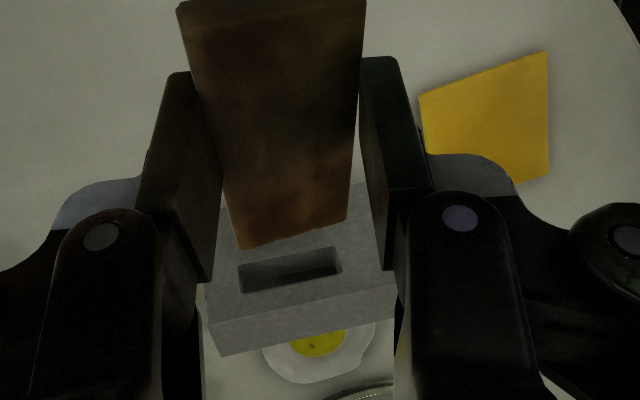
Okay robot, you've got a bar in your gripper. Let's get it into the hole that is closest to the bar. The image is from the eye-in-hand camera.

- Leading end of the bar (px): (290, 224)
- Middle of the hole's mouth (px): (289, 269)
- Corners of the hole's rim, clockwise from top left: (236, 265), (335, 245), (343, 272), (240, 294)
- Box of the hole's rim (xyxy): [236, 245, 343, 294]
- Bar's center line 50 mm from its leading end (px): (278, 83)
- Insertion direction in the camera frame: [0.02, 0.66, 0.75]
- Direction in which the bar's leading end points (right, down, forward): [-0.01, 0.62, 0.79]
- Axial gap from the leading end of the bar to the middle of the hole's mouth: 23.1 mm
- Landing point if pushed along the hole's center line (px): (294, 267)
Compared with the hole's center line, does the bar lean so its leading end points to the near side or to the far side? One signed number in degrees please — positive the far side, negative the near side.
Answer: 4
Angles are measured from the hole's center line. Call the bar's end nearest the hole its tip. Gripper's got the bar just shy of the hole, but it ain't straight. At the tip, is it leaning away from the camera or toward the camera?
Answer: Away
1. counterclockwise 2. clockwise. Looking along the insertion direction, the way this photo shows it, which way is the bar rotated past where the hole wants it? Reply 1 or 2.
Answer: 1
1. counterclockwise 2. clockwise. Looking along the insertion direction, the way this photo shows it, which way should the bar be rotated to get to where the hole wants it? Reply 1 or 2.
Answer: 2
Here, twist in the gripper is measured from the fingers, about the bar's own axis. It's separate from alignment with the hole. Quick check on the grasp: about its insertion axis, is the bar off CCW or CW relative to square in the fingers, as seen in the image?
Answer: CCW
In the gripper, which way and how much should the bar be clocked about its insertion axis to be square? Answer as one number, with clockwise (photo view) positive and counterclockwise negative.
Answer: 17°
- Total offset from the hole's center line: 1.8 mm
